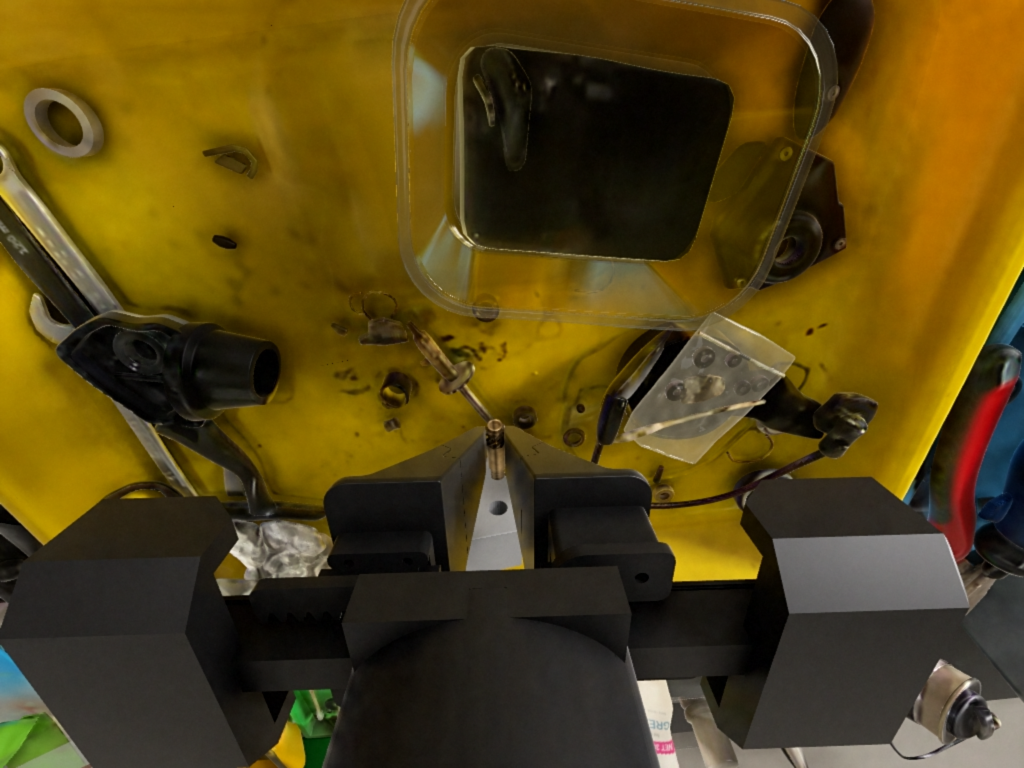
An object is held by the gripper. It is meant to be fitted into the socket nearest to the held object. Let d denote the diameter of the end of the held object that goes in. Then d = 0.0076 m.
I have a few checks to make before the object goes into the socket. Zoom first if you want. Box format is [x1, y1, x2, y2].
[420, 360, 580, 520]
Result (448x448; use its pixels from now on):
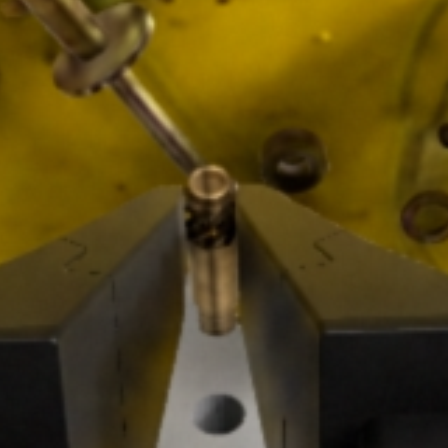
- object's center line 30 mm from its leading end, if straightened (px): (214, 166)

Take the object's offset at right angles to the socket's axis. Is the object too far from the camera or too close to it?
Too far from the camera, by 8.0 mm.
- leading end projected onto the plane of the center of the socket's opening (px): (218, 376)

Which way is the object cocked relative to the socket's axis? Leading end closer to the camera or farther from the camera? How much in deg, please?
farther, 12°

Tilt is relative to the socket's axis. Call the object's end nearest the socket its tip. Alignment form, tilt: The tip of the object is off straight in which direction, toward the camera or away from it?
The tip is off straight by 12° away from the camera.
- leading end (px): (217, 318)
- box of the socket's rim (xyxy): [191, 393, 245, 435]
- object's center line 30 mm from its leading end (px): (210, 195)
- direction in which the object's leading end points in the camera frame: [0.01, 0.72, 0.69]
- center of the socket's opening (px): (218, 414)
